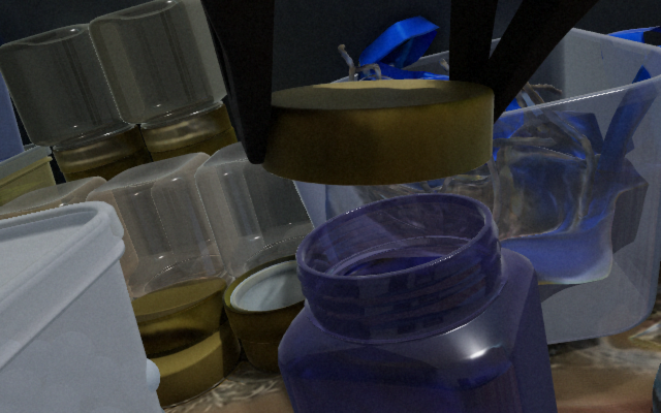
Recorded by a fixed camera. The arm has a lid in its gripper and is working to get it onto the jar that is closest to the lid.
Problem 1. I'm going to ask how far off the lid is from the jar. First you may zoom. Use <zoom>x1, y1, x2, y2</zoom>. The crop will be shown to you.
<zoom>160, 33, 540, 413</zoom>
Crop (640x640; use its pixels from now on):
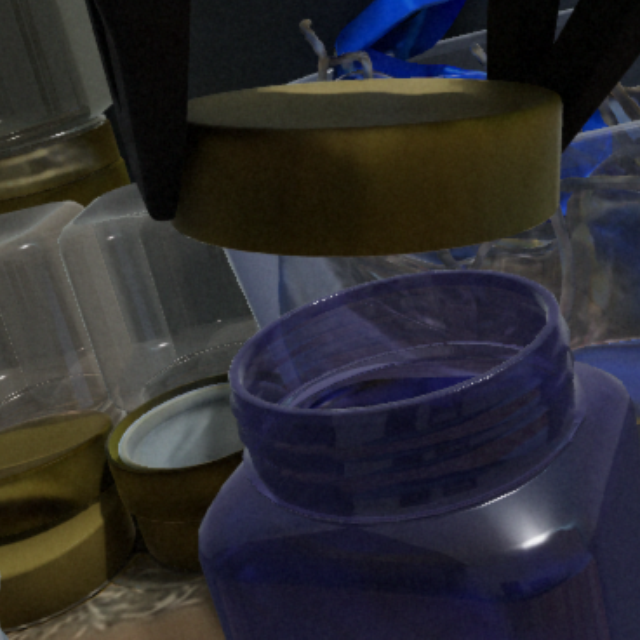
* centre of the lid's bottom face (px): [360, 204]
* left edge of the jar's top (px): [227, 369]
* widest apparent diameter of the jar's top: 339 px
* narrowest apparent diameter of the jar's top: 129 px
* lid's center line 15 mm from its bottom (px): [357, 102]
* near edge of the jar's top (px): [405, 405]
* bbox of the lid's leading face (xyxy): [168, 167, 557, 257]
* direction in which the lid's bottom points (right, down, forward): [0.05, 0.95, 0.31]
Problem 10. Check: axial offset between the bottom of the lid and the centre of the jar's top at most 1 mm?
no
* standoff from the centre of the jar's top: 21 mm
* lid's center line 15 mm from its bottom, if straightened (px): [336, 105]
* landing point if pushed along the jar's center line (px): [390, 330]
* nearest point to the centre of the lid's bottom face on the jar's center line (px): [358, 205]
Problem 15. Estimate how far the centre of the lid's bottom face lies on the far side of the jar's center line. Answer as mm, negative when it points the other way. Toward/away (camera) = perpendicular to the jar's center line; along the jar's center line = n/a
0
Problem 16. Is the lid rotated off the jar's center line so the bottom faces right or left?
left
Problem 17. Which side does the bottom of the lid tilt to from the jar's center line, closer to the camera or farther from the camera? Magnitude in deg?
closer, 1°
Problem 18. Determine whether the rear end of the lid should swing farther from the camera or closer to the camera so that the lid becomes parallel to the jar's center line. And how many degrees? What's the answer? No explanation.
closer, 1°
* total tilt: 11°
